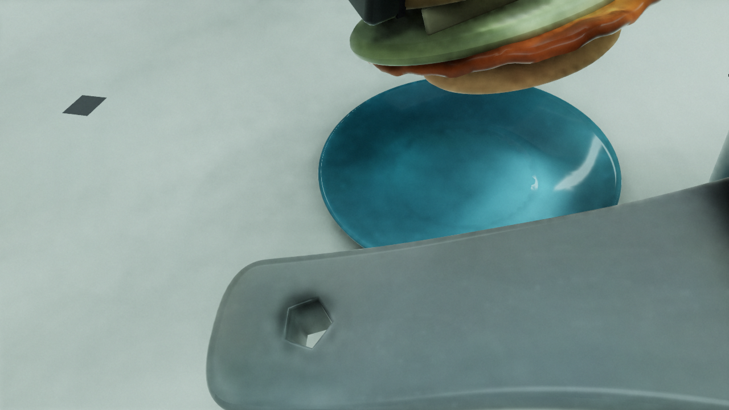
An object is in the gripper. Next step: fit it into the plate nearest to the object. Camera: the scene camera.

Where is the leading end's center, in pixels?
(516, 55)
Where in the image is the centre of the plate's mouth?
(460, 156)
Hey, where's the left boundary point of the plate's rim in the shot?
(329, 145)
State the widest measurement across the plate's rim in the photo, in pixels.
284 px
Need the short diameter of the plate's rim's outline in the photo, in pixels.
186 px
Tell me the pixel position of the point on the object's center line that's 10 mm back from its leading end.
(512, 19)
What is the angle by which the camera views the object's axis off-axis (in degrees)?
69 deg
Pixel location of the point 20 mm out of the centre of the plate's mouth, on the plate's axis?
(463, 108)
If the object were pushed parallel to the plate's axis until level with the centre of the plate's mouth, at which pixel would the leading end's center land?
(500, 161)
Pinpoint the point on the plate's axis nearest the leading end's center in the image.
(467, 51)
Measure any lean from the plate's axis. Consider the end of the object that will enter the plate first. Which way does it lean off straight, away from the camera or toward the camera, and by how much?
Toward the camera, 9°
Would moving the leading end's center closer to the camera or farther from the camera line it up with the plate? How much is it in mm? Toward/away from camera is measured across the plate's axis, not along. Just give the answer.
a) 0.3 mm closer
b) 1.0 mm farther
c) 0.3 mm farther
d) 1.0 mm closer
b
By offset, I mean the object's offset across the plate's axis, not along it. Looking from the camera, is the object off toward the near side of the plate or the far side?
Near side
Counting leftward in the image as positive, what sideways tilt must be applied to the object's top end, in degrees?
-14°
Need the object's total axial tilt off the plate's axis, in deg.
17 deg
